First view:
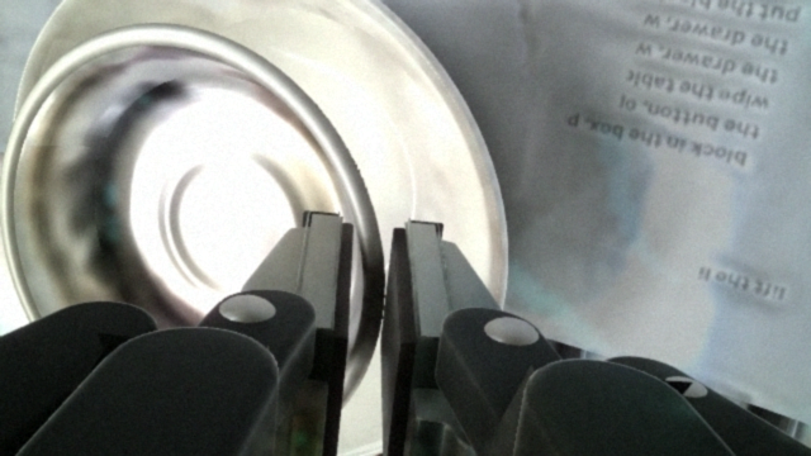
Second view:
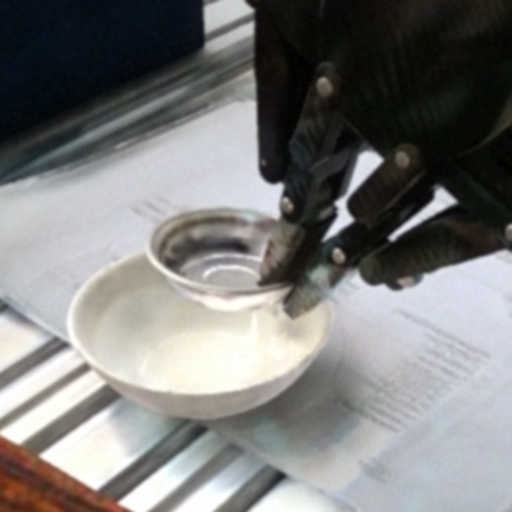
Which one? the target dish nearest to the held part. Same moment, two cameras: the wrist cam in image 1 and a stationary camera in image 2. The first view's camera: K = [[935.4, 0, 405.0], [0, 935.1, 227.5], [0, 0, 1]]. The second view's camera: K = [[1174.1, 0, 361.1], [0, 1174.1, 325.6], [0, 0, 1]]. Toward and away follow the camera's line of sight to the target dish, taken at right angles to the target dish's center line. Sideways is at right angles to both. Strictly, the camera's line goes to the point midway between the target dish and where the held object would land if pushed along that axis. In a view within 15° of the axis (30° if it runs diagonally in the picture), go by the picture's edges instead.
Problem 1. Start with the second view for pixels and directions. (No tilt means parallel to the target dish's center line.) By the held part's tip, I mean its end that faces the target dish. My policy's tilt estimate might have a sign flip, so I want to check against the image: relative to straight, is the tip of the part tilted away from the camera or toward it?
The tip is tilted toward the camera.
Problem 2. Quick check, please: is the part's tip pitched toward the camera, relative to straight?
Yes
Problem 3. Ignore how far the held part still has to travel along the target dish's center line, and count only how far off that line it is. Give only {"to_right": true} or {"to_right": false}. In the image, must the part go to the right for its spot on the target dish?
{"to_right": false}
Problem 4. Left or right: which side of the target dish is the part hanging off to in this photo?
right
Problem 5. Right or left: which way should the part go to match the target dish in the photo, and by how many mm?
Left, 12.1 mm
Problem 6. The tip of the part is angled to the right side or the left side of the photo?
It is angled to the left side.
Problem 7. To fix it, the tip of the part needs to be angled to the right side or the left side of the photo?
It needs to be angled to the right side.
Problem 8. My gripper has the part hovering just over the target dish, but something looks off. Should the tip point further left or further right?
Further right.
